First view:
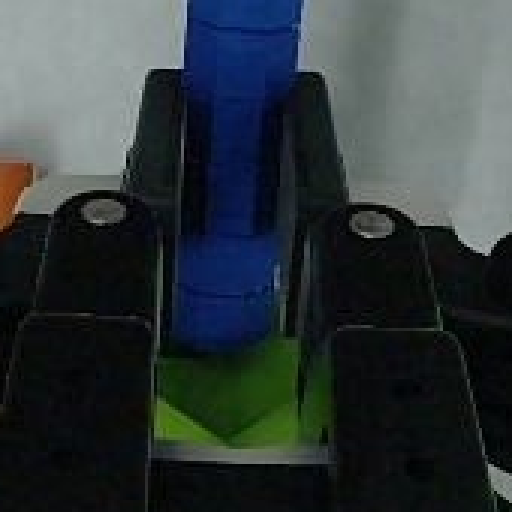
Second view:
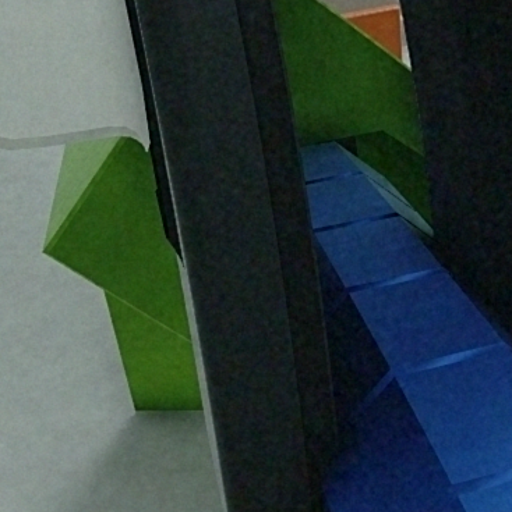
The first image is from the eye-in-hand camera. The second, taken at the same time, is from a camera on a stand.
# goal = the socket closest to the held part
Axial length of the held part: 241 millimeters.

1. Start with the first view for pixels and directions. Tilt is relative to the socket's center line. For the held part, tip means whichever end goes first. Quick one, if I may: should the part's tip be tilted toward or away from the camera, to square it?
Away
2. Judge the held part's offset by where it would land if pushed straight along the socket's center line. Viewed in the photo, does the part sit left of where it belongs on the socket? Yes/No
No
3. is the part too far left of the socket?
no
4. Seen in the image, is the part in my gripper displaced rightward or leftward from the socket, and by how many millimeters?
Rightward, 5.9 mm
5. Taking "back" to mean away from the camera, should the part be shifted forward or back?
back
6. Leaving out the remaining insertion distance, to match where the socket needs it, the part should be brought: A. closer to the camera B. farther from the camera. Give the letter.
B
